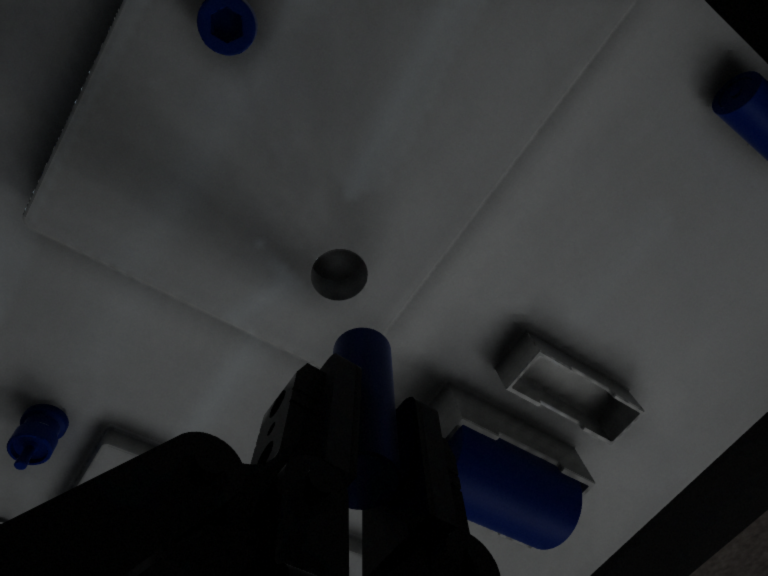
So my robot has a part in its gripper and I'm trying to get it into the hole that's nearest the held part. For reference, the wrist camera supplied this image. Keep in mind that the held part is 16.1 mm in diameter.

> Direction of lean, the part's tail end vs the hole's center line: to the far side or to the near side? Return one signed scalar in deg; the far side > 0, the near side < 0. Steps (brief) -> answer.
Leading end at (362, 351)
30 mm back along its center line: (361, 421)
If it were straight, that would be at (374, 421)
The difference has a component of 1.7 px to the near side
At about 3.36 px/mm, that's 1.7 / 3.36 = 0.5 mm
Its tail end leans asin(0.5 / 30) = 1° that way, so its leading end points to the far side
=> -1

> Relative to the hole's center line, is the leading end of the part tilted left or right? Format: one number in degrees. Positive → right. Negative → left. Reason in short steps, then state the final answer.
Leading end at (362, 351)
30 mm back along its center line: (361, 421)
If it were straight, that would be at (374, 421)
The difference has a component of 12.8 px left
At about 4.3 px/mm, that's 12.8 / 4.3 = 3.0 mm
Its tail end leans asin(3.0 / 30) = 6° that way, so its leading end points right
=> 6

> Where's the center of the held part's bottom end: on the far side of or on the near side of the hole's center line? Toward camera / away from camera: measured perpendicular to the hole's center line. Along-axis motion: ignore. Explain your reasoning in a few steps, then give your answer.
Leading end at (362, 351), hole at (339, 275)
Gap along the axis ≈ 21.3 mm
Pushed straight in, it lands at (355, 314)
Its miss has a component of 41.0 px to the far side
Scale that way ≈ 2.91 px/mm
Offset = 41.0 / 2.91 = 14.1 mm
=> far side

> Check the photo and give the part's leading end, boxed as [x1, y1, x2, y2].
[333, 326, 391, 375]

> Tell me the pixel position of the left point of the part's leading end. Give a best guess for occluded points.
(333, 354)

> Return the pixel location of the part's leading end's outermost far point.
(365, 375)

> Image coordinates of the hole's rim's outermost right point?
(367, 270)

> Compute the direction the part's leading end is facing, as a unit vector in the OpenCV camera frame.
[-0.03, -0.45, 0.89]

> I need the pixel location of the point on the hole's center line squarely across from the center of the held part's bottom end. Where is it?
(344, 309)

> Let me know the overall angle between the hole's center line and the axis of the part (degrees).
6
